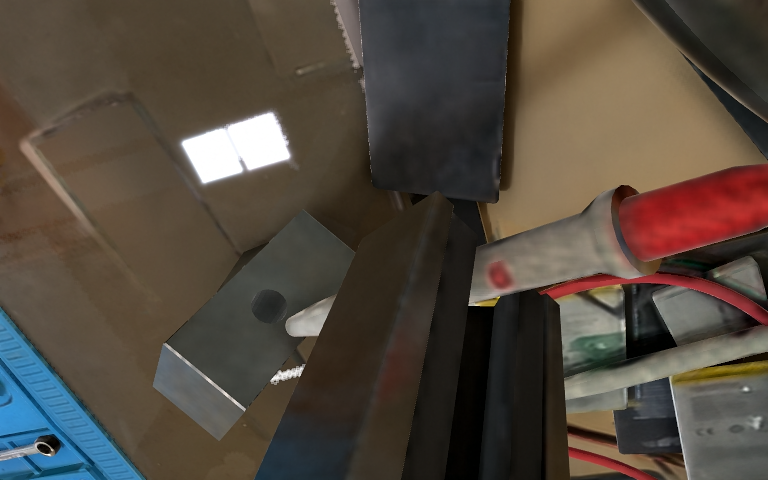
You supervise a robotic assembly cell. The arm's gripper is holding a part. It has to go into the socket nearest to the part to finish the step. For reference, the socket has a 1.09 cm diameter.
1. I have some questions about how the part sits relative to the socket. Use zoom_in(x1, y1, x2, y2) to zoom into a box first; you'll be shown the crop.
zoom_in(220, 280, 370, 430)
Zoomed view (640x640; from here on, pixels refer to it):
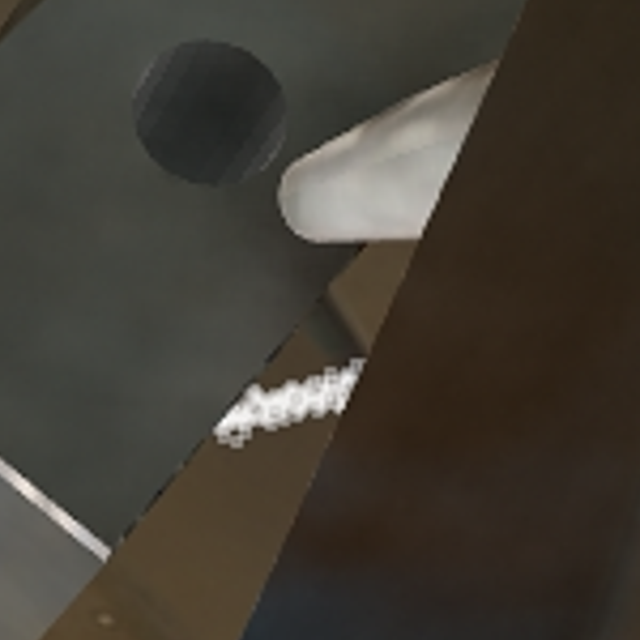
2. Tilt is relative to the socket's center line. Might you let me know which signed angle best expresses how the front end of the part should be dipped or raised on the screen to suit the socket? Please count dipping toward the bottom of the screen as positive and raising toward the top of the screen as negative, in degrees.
+10.0°
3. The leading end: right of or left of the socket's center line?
Right
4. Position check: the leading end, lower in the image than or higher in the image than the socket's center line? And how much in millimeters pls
Lower, 6.0 mm
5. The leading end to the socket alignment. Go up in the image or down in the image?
Up
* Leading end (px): (317, 198)
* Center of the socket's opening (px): (210, 112)
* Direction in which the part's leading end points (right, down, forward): [-0.61, 0.26, 0.75]
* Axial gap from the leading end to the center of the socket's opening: 2.2 mm
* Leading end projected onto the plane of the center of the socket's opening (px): (309, 209)
